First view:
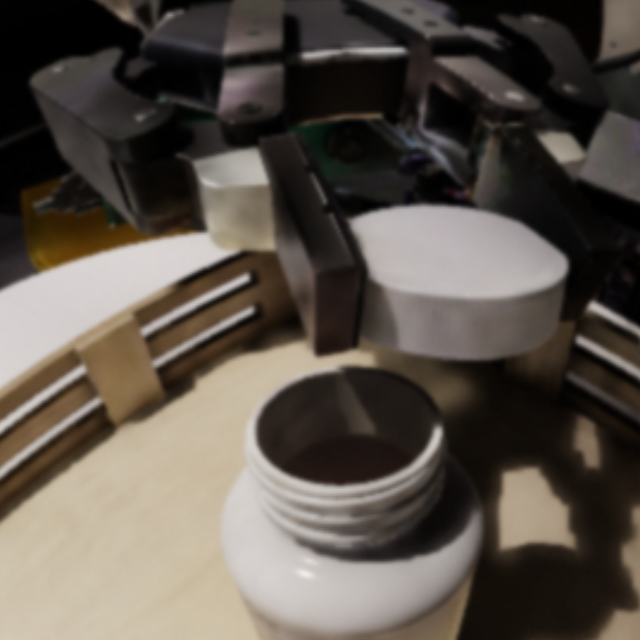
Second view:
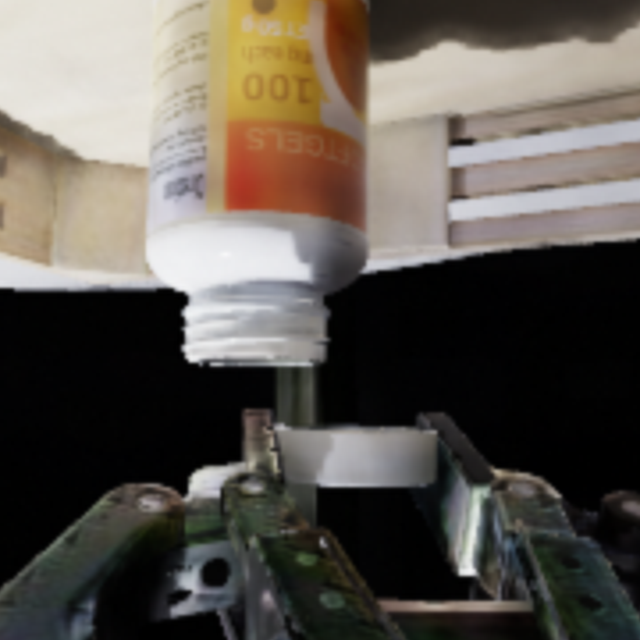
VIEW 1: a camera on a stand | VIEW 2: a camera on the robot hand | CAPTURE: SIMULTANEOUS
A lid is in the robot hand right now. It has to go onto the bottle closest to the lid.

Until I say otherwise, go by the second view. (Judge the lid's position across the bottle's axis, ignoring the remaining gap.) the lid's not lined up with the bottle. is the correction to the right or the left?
to the left
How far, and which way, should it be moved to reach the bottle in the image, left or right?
23.1 mm left
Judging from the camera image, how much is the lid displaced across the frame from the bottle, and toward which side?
23.1 mm toward the right
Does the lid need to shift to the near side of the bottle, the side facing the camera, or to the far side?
far
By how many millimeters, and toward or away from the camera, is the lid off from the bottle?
6.8 mm toward the camera.
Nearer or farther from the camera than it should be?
nearer
